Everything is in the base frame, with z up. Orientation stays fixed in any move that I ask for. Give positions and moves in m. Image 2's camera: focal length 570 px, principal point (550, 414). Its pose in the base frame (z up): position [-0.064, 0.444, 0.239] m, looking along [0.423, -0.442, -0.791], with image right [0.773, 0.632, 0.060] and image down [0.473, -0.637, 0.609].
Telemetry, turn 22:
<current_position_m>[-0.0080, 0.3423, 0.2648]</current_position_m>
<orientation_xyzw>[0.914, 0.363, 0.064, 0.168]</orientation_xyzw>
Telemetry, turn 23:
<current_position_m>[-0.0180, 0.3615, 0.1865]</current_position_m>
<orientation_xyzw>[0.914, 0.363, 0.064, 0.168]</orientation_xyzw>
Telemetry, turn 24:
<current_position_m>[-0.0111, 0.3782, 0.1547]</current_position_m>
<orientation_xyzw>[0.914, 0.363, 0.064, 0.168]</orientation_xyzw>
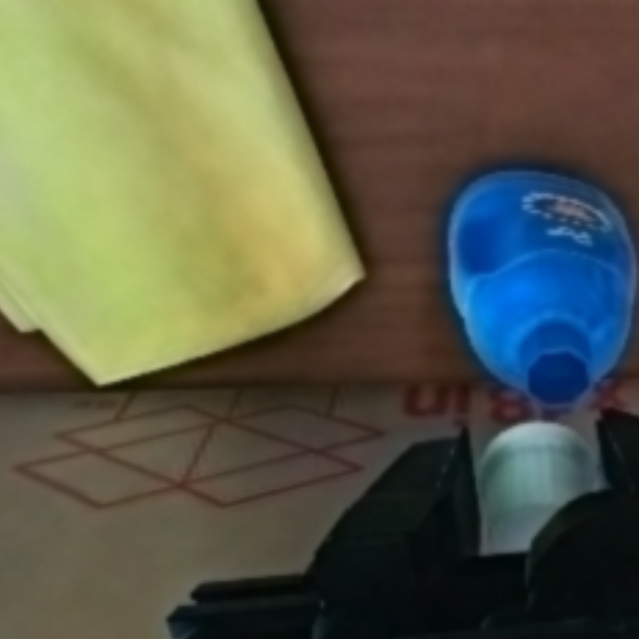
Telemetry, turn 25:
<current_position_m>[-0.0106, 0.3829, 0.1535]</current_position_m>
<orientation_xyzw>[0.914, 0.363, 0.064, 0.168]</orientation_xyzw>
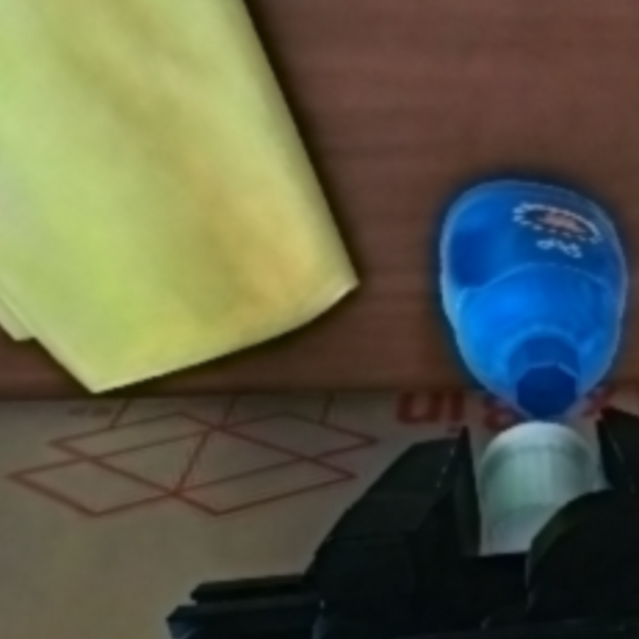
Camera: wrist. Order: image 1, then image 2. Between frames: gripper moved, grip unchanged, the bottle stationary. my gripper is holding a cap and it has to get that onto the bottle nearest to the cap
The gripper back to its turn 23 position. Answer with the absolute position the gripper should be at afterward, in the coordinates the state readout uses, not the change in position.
[-0.0180, 0.3615, 0.1865]
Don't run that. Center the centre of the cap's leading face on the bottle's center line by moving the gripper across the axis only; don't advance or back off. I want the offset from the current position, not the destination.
[0.0039, 0.0010, 0.0000]
